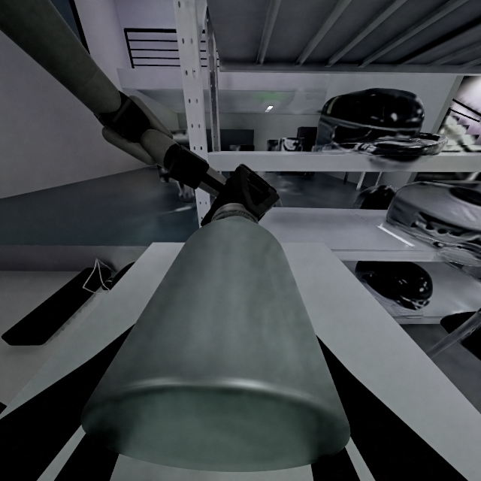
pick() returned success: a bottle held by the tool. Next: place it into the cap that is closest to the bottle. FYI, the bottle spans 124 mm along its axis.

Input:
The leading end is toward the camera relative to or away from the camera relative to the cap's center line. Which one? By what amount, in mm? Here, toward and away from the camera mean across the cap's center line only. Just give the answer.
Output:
toward, 2.8 mm
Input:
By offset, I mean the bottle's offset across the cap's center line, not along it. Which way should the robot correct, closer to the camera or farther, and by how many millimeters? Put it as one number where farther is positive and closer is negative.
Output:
+2.8 mm
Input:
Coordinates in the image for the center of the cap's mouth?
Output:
[233, 237]
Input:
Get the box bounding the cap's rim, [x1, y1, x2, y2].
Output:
[208, 213, 258, 257]
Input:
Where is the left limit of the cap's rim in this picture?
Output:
[208, 234]
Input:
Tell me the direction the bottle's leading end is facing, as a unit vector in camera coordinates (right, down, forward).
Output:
[0.02, -0.48, 0.88]
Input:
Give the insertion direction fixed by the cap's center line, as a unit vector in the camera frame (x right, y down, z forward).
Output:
[0.02, -0.48, 0.88]
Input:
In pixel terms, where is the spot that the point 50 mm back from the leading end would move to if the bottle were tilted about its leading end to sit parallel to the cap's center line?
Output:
[232, 272]
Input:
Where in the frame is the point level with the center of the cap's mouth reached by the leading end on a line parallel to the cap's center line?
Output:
[236, 235]
